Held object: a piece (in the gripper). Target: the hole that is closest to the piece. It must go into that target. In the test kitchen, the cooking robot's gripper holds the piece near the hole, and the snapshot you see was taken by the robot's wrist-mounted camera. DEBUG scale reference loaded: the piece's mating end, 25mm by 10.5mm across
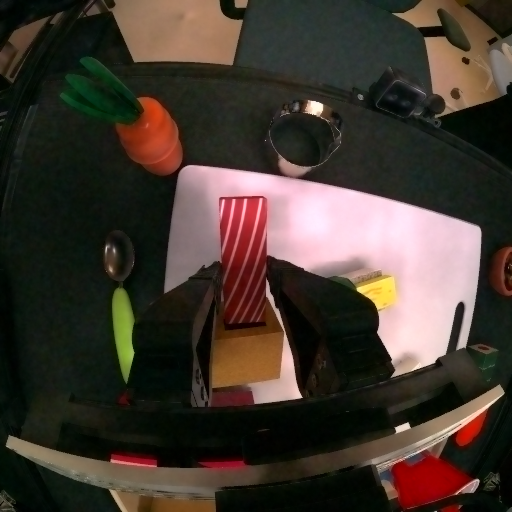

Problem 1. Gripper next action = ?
Tilt the piece's rear end 2° nearer to the camera, pivoting on its leading end. Twist it 3° anticlockwise, as seen from its rear end. Then guide it straight in.

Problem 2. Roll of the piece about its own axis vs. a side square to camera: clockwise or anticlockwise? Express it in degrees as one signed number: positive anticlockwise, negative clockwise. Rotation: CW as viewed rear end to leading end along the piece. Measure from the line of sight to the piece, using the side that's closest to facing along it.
6
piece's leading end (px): (244, 318)
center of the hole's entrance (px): (244, 322)
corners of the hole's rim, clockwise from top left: (223, 319), (262, 314), (266, 325), (225, 330)
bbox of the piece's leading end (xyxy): [224, 312, 265, 325]
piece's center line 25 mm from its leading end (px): (244, 284)
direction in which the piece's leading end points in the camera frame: [0.00, 0.94, 0.35]
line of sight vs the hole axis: 52°
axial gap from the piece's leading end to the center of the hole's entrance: 2.6 mm
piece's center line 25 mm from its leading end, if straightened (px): (244, 284)
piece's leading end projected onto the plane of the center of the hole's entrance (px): (244, 322)
